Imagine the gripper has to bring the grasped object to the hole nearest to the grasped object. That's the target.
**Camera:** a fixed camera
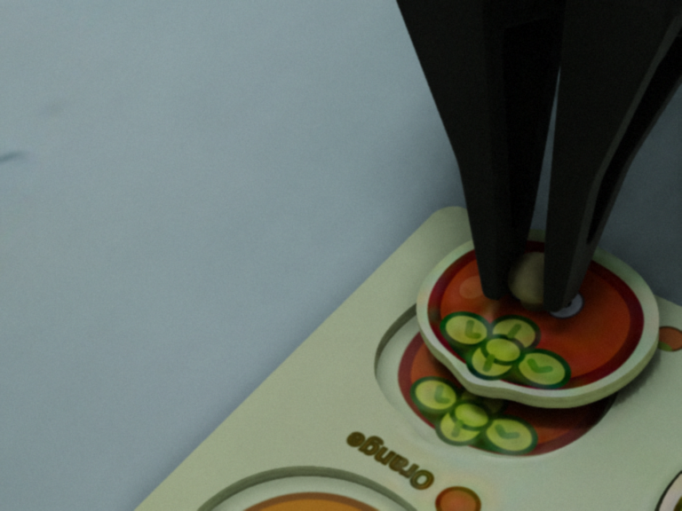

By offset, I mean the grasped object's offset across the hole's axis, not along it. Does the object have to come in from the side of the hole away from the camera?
Yes
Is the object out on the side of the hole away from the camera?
Yes
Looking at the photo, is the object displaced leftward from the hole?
No
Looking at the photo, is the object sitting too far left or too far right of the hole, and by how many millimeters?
Too far right, 9.7 mm
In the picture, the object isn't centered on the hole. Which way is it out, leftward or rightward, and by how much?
Rightward, 9.7 mm
